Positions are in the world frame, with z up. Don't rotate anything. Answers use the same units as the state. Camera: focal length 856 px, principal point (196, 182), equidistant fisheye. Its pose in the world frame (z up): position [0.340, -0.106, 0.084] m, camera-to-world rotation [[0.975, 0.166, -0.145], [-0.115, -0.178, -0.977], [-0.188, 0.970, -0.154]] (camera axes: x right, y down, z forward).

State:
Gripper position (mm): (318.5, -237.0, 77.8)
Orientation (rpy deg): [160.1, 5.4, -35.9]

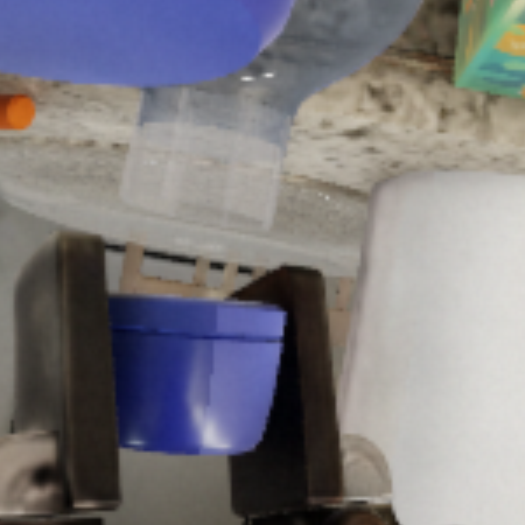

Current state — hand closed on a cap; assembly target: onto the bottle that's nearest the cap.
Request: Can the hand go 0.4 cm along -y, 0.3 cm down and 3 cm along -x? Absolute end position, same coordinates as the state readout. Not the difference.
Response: (288.5, -241.0, 74.8)
